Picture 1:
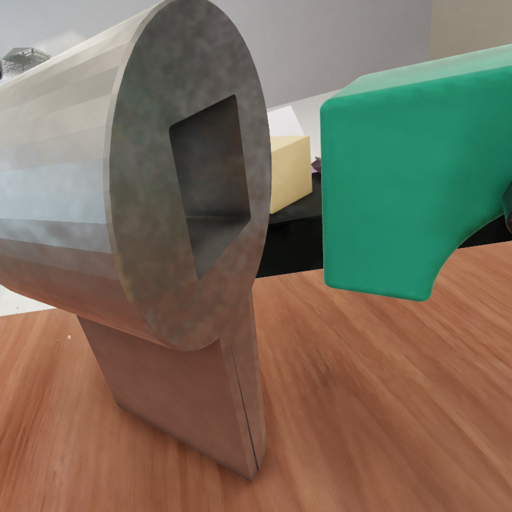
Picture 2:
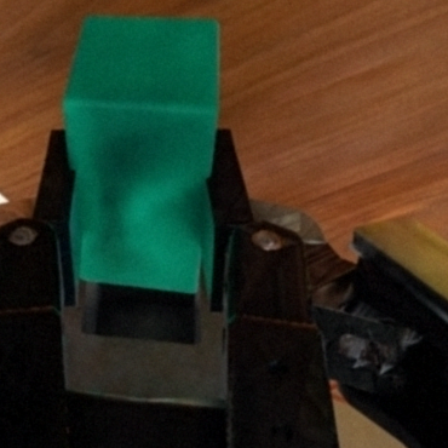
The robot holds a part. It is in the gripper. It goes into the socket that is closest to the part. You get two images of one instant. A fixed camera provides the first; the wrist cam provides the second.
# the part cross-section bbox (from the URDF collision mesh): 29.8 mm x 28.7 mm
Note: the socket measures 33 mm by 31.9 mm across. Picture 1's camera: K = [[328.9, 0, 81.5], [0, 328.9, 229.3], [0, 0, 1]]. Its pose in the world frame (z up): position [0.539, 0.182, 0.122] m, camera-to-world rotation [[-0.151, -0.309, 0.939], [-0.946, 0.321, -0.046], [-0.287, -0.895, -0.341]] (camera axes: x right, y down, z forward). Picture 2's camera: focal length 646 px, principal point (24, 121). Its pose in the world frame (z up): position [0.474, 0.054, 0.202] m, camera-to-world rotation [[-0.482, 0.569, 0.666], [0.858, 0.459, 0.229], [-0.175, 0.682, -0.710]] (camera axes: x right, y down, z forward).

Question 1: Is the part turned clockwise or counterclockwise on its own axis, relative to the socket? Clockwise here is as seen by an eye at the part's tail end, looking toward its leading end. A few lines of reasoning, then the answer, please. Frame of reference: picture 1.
Across its leading end, its midline runs from (339, 86) to (340, 251)
Matched to the socket, that would run from (339, 87) to (341, 249)
So it's rolled about 2° clockwise
So: clockwise
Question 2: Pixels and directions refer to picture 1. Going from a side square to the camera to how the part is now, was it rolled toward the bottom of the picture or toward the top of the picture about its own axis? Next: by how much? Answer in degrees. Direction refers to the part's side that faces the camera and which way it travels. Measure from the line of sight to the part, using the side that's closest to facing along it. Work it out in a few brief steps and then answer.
Across its leading end, its midline runs from (339, 86) to (340, 251)
Square to the camera, that would run from (345, 87) to (335, 258)
So it's rolled about 17° toward the bottom of the picture
So: down, 17°
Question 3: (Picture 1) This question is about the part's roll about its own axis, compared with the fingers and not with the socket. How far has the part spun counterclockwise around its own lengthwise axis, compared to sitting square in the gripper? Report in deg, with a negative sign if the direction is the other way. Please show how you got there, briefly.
Across its leading end, its midline runs from (339, 86) to (340, 251)
Square in the fingers, that would run from (337, 88) to (342, 247)
So it's rolled about 6° clockwise
So: -6
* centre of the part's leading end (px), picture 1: (340, 175)
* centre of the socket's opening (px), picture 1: (218, 182)
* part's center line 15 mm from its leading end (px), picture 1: (471, 170)
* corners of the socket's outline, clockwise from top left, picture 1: (167, 127), (235, 92), (251, 219), (198, 282)
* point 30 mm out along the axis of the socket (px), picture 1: (404, 173)
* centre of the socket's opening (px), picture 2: (142, 286)
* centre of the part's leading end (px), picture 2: (141, 240)
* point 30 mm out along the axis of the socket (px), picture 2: (141, 220)
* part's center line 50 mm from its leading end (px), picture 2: (143, 95)
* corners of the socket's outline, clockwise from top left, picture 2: (92, 235), (199, 242), (201, 345), (80, 333)
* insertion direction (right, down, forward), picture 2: [0.13, 0.73, 0.67]
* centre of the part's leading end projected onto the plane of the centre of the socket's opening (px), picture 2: (142, 286)
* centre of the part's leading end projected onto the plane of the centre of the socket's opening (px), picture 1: (217, 182)
